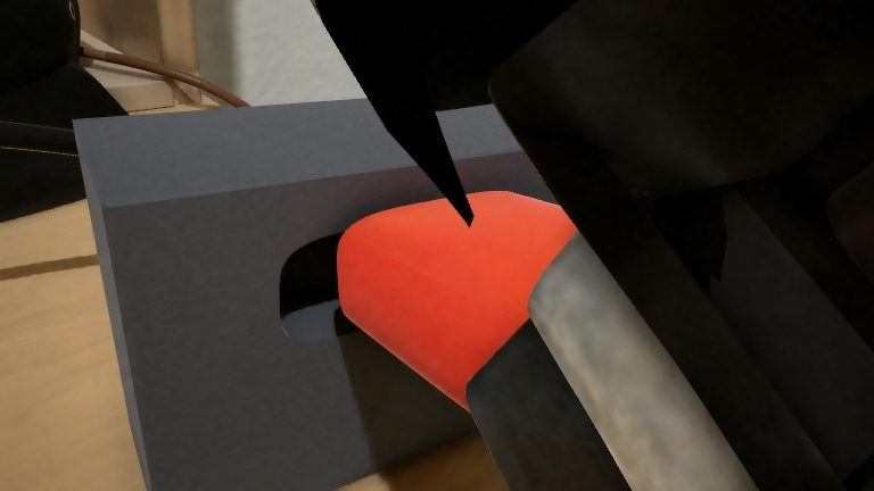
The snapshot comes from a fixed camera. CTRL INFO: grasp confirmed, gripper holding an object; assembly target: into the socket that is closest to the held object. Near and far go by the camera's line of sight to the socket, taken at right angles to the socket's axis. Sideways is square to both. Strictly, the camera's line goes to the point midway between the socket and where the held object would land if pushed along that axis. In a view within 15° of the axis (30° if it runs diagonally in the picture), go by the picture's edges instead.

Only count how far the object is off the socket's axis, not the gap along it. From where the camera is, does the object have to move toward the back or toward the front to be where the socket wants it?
front
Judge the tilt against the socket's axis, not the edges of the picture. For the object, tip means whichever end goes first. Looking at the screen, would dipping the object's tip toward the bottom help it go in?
No
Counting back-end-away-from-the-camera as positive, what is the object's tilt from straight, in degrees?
-9 degrees
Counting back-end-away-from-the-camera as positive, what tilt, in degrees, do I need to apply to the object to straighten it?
9 degrees
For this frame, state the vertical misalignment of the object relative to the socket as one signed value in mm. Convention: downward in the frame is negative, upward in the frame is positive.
+9 mm
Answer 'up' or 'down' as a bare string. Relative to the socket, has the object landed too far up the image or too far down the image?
up
